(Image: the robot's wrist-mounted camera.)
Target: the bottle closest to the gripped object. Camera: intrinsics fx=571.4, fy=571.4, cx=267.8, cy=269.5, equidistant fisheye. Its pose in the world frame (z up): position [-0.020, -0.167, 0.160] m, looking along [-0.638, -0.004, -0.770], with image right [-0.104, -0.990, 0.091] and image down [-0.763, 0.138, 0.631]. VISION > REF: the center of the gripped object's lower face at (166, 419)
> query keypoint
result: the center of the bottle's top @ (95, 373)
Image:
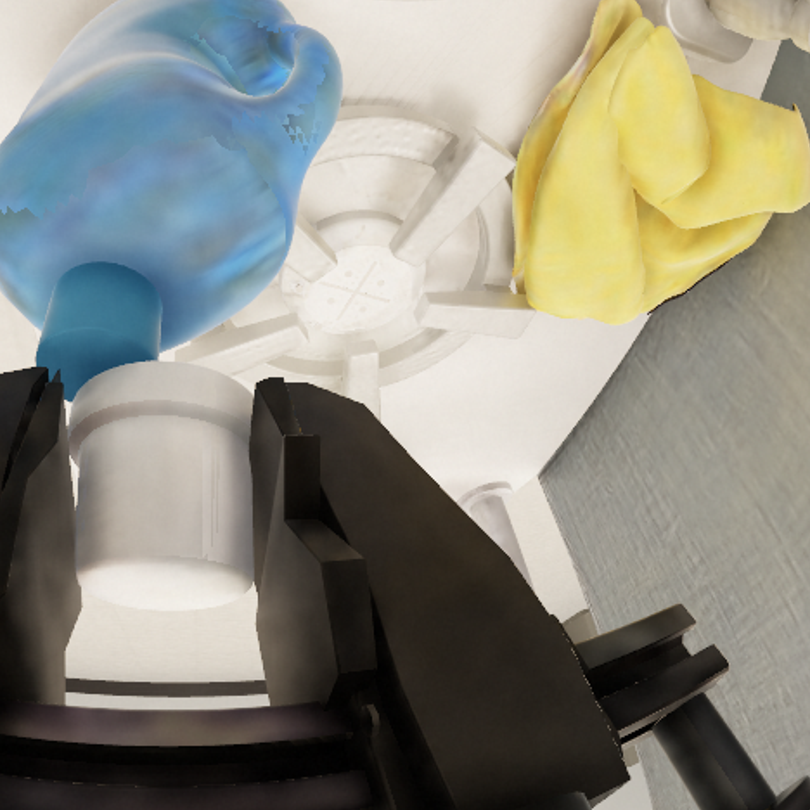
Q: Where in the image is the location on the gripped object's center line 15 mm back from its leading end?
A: (164, 522)

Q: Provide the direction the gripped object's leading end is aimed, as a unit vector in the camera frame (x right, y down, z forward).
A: [-0.08, -0.65, 0.75]

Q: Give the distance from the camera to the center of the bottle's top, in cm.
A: 7.1 cm

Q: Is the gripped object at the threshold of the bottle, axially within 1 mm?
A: Yes

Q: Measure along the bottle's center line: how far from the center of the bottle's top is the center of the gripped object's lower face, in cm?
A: 0.05 cm

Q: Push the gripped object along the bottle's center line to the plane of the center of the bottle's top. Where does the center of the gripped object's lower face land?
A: (166, 416)

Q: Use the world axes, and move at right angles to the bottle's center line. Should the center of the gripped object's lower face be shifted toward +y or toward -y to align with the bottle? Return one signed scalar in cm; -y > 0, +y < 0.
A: -0.67

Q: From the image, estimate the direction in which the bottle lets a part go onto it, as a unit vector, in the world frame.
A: [0.00, 0.00, -1.00]

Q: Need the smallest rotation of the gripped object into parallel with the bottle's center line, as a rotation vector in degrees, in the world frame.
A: [1, 2, 0]

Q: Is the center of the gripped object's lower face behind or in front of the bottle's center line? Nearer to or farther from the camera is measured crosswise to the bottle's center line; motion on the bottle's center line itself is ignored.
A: Behind
